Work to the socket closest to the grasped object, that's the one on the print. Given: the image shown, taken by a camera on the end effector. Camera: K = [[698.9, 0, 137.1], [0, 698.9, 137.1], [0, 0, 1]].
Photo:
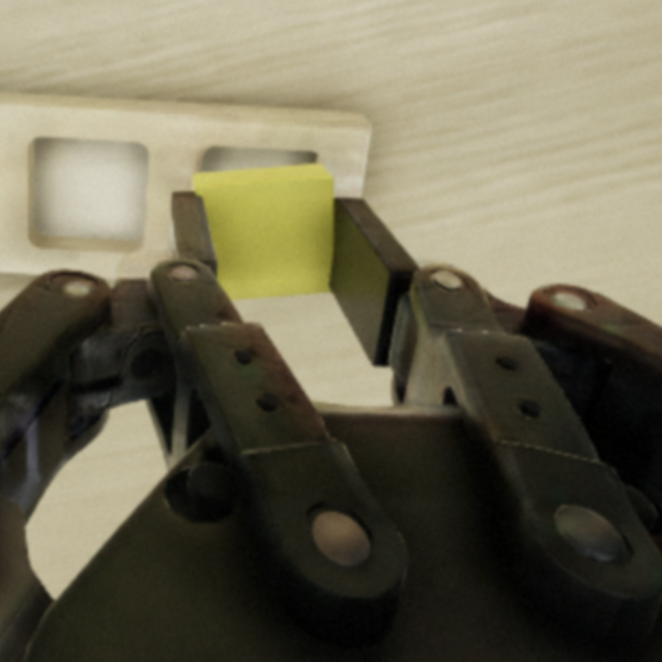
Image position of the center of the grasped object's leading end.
[258, 224]
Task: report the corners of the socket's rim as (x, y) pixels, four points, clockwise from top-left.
[202, 144], [326, 152], [310, 265], [193, 257]
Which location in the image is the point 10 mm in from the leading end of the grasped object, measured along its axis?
[266, 240]
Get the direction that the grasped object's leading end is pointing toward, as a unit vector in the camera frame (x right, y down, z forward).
[-0.03, -0.25, 0.97]
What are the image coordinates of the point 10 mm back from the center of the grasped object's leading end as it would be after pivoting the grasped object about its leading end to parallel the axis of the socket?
[263, 241]
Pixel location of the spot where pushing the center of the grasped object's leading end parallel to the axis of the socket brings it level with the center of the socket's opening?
[244, 177]
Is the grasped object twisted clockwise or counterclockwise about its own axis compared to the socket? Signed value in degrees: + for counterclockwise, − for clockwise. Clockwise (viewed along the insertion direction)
7
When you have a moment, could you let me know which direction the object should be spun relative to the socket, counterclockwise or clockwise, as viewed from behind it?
Clockwise
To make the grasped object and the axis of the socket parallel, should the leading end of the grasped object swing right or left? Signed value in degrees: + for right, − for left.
4
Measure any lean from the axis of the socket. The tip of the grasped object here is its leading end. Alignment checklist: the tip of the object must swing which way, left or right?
right
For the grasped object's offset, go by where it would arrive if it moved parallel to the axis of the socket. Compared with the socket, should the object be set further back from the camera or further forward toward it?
Further back
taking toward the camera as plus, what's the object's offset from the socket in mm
+9.9 mm
